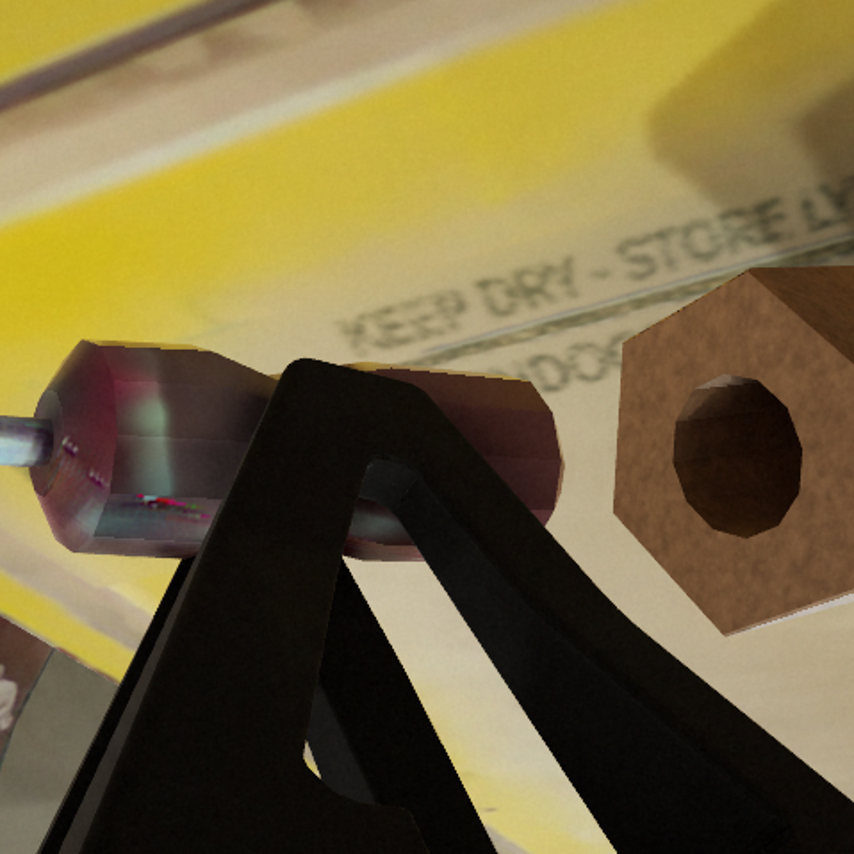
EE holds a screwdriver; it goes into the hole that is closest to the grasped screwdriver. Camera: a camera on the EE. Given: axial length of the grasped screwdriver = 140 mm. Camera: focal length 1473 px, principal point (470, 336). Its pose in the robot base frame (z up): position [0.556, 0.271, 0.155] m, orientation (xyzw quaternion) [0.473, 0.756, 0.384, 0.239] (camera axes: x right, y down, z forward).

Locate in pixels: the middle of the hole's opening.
(735, 455)
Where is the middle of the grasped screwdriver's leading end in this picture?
(532, 469)
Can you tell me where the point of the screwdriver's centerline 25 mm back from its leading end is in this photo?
(339, 458)
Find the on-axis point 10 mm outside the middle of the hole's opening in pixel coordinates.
(685, 463)
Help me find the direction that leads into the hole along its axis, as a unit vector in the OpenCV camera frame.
[0.75, -0.04, 0.66]
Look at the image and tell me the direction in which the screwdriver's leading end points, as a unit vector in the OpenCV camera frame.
[0.82, 0.09, 0.56]
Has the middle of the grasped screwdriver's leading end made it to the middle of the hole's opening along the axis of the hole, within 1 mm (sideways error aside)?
No
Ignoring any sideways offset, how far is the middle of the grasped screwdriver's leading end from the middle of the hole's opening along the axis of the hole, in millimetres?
38 mm
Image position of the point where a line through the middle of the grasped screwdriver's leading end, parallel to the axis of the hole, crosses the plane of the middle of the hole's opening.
(742, 439)
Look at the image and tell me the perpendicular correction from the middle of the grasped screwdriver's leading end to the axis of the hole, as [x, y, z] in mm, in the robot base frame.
[2.3, 0.3, 1.2]
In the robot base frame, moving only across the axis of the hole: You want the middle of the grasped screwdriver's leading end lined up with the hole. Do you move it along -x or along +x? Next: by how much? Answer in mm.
2 mm +x
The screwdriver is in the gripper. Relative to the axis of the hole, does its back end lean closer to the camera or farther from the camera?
Farther
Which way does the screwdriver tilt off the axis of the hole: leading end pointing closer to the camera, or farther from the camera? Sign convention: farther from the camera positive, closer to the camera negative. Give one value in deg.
-6
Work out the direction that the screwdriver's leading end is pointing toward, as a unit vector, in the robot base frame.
[0.10, 0.96, -0.25]
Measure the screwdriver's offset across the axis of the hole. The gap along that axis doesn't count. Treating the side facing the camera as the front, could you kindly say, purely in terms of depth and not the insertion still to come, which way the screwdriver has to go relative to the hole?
Toward the back
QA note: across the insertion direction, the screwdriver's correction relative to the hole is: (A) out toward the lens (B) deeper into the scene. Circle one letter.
B
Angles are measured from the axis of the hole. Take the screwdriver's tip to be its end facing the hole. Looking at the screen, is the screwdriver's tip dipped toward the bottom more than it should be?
Yes
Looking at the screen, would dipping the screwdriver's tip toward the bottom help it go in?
No
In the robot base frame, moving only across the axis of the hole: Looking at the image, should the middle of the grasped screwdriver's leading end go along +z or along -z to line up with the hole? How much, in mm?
1 mm +z
